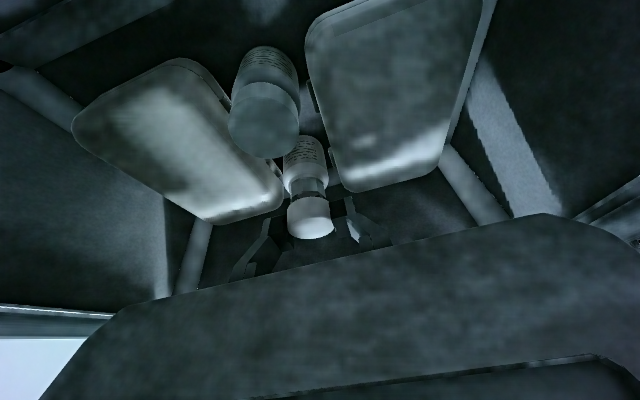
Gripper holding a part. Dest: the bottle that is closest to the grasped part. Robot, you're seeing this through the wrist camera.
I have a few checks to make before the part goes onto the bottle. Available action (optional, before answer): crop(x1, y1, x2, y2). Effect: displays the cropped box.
crop(260, 140, 360, 240)
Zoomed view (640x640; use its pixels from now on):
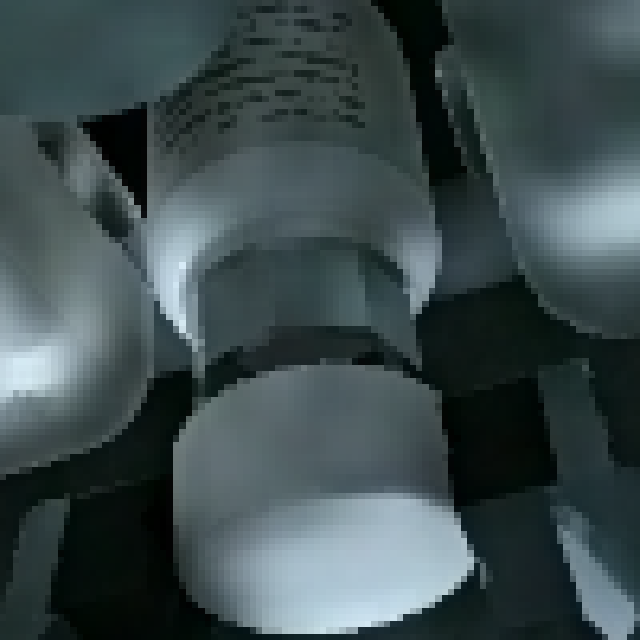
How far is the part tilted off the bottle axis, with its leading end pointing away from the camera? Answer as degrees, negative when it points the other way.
-1
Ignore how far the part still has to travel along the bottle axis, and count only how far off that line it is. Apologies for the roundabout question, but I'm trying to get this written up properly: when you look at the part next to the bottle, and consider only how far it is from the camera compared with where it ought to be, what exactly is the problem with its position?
It's too far from the camera
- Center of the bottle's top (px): (308, 396)
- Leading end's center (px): (318, 448)
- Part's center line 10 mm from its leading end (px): (327, 532)
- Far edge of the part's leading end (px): (325, 519)
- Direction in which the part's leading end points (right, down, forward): [-0.12, -0.80, 0.58]
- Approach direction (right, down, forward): [-0.11, -0.79, 0.60]
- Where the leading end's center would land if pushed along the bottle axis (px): (314, 405)
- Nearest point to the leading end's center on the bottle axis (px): (312, 439)
